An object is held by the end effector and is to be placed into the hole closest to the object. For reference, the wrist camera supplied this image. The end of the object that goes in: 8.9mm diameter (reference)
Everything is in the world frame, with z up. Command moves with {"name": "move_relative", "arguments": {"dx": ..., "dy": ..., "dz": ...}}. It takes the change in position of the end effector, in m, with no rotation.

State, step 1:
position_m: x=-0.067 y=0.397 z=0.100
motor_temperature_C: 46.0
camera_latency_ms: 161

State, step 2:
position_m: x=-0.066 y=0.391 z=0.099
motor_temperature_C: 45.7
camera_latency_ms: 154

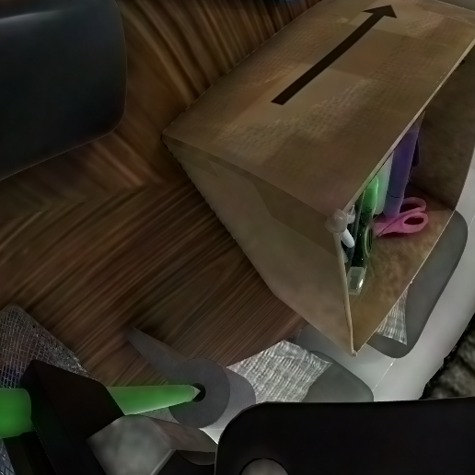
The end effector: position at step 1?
x=-0.067 y=0.397 z=0.100

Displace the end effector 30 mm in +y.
{"name": "move_relative", "arguments": {"dx": 0.000, "dy": 0.030, "dz": 0.000}}
